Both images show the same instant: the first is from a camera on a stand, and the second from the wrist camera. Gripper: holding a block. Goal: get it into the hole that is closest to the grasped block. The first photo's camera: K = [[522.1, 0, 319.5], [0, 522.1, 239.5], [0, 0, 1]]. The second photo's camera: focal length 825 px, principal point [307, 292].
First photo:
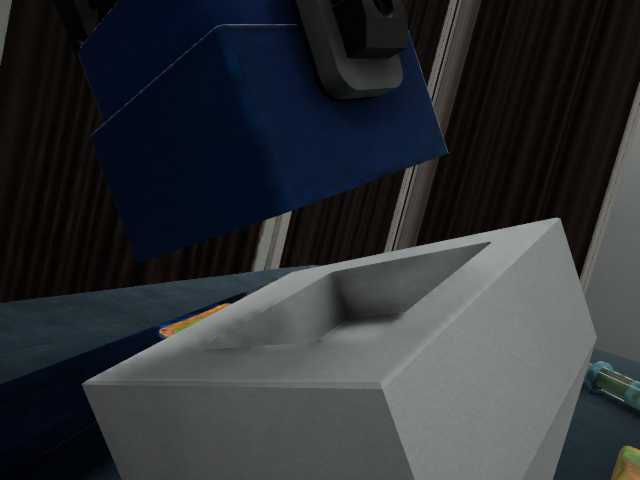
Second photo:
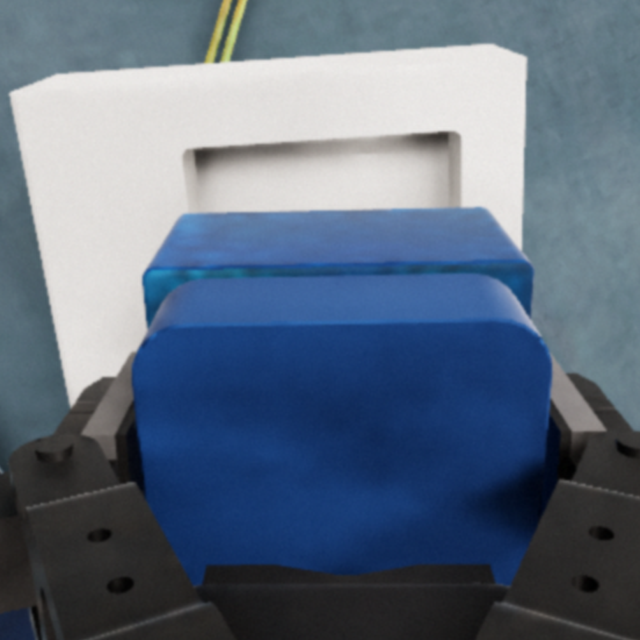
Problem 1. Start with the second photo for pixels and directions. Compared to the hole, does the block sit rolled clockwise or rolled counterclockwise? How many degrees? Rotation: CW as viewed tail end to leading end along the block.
Clockwise, 2°
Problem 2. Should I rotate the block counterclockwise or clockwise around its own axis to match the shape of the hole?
Counterclockwise
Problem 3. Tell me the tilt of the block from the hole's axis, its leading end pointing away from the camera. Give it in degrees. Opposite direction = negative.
1
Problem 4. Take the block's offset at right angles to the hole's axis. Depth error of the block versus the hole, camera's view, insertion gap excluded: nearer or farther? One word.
farther
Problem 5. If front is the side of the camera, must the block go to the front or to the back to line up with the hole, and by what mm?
To the front, 8.6 mm.
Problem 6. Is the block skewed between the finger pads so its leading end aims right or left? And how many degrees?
0°
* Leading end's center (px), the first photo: [292, 208]
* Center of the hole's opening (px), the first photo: [346, 294]
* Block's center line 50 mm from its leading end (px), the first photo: [227, 23]
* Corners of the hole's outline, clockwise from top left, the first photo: [195, 350], [331, 271], [493, 240], [373, 338]
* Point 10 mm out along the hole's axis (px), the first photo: [334, 261]
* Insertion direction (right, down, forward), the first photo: [0.34, 0.94, 0.10]
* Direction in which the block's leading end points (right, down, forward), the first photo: [0.33, 0.94, 0.08]
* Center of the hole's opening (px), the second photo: [328, 271]
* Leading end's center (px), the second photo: [335, 354]
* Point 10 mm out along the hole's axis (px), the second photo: [329, 286]
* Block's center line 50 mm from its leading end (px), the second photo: [341, 488]
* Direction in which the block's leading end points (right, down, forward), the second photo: [0.01, -0.34, 0.94]
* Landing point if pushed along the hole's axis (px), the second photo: [332, 304]
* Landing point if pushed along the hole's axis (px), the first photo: [328, 306]
